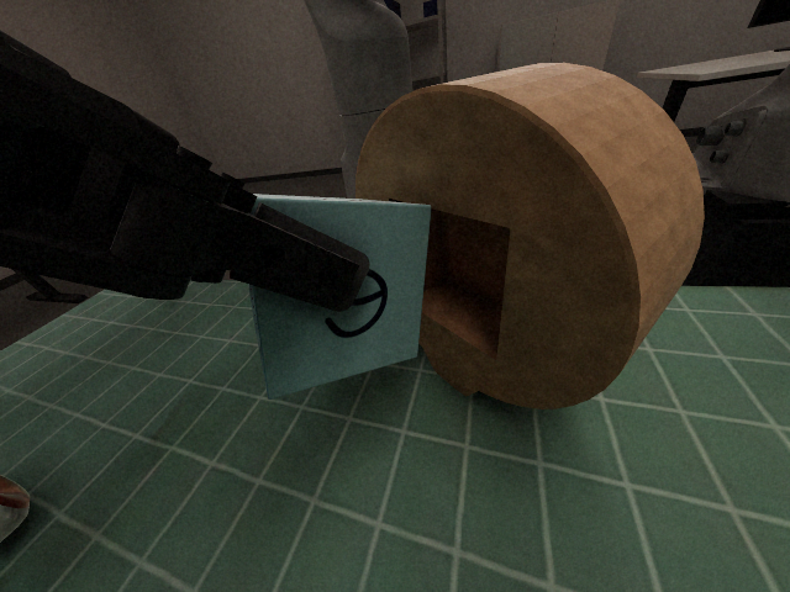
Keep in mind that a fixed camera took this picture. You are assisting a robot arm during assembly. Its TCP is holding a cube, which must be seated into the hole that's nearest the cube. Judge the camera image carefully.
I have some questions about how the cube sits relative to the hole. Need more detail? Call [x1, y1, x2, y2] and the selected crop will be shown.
[270, 80, 580, 390]
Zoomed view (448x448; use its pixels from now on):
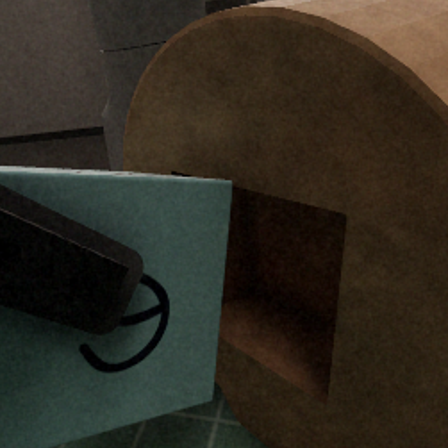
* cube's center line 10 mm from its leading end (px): [144, 276]
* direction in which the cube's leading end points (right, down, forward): [0.87, -0.13, 0.48]
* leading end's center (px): [169, 274]
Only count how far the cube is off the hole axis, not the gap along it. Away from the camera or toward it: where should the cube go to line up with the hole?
Toward it
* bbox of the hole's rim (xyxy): [170, 170, 347, 405]
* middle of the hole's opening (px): [247, 286]
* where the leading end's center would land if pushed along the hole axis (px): [200, 257]
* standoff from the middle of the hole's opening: 0.0154 m
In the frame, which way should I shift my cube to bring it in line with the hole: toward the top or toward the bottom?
bottom
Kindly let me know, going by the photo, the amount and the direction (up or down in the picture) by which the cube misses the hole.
Up, 18.1 mm
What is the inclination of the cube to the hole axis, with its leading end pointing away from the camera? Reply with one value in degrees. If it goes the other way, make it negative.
5.5
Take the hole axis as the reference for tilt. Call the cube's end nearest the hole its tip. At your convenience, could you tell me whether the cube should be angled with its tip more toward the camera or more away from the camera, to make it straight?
Toward
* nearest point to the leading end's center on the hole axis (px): [215, 306]
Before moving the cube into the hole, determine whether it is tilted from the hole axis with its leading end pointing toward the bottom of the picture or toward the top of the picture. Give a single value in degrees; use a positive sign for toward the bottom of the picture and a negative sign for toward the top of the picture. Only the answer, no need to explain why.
20.4
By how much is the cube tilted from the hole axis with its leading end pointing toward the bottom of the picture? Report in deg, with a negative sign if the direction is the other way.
20.4
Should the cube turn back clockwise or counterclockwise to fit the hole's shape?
clockwise
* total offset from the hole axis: 0.0253 m
